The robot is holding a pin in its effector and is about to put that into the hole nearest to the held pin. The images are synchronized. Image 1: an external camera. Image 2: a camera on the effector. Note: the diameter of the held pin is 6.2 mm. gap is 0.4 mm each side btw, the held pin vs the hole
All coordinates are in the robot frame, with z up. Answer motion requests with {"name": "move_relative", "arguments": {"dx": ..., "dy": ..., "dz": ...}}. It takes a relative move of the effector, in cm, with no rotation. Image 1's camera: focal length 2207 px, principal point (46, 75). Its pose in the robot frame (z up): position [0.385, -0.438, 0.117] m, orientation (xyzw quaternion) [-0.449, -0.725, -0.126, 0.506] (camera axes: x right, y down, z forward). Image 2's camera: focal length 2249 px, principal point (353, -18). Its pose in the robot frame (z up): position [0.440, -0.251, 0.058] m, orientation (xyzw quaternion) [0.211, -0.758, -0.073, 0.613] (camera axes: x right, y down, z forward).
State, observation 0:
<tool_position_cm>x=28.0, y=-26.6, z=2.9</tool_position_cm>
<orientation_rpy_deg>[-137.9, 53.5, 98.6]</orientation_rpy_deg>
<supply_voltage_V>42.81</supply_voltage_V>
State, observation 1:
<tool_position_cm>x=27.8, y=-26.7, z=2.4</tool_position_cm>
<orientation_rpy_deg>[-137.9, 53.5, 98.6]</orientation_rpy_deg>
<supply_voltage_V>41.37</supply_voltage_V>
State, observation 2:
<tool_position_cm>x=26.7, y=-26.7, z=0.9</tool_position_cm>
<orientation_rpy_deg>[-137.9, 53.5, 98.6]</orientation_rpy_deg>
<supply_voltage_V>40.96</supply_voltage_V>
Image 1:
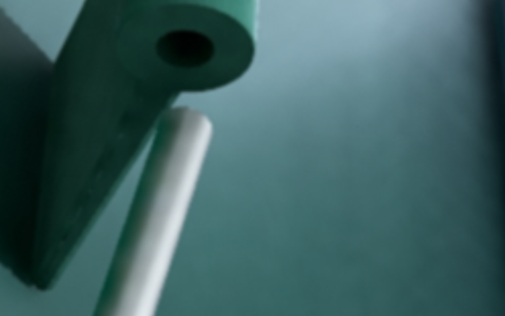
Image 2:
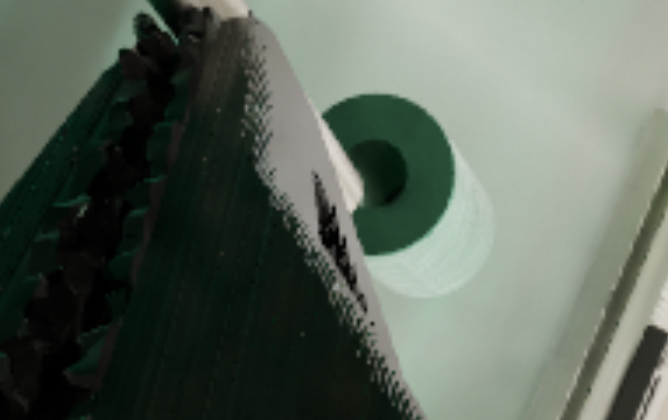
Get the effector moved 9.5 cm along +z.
{"name": "move_relative", "arguments": {"dx": 0.0, "dy": 0.0, "dz": 9.5}}
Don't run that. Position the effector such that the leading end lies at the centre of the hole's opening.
{"name": "move_relative", "arguments": {"dx": -0.8, "dy": -0.4, "dz": 0.1}}
